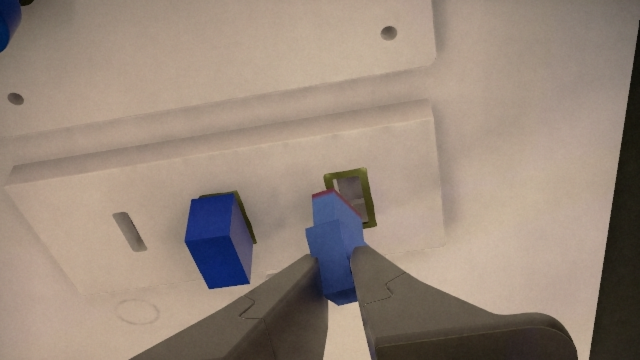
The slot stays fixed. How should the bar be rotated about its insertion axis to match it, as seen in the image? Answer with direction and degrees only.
clockwise 16.6 degrees
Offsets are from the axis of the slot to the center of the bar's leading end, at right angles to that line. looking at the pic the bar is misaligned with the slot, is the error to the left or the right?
to the left
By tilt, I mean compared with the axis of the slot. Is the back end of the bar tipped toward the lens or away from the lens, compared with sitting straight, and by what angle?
Away from the lens, 16.0°
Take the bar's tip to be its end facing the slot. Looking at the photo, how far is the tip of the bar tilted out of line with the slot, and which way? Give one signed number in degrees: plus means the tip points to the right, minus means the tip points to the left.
-2.2°
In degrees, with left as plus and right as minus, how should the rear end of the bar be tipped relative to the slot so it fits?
+2.2°
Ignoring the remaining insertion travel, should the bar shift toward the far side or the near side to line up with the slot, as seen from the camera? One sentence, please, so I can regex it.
It should shift toward the far side.
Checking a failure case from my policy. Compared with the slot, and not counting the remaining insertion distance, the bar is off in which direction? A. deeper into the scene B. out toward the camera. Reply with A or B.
B
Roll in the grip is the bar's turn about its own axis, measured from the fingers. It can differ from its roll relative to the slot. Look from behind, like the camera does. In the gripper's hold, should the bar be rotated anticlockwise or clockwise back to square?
It should be rotated clockwise by 16.1 degrees.
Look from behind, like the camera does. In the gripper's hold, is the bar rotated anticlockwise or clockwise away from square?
It's rotated anticlockwise by 16.1 degrees.
